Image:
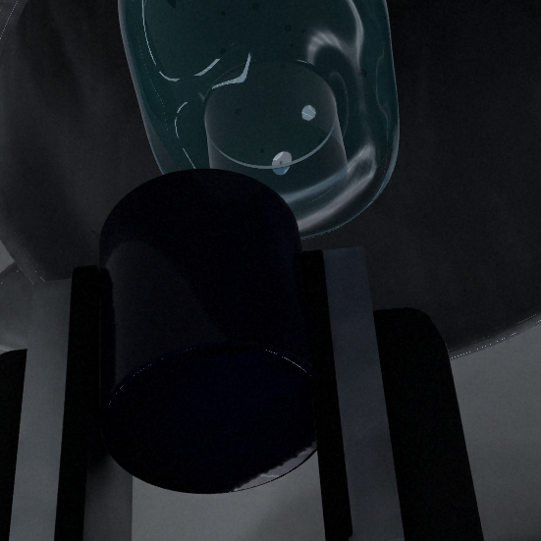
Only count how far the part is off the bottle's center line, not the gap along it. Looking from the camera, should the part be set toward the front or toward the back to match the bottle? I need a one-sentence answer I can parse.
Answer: It should be set toward the front.
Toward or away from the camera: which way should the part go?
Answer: Toward the camera
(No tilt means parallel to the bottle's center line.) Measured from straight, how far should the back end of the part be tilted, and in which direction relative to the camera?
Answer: 3°, away from the camera
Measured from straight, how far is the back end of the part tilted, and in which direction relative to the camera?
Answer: 3°, toward the camera
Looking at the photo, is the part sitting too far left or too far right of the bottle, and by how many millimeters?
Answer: Too far left, 9.8 mm
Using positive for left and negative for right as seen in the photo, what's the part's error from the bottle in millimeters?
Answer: +9.8 mm
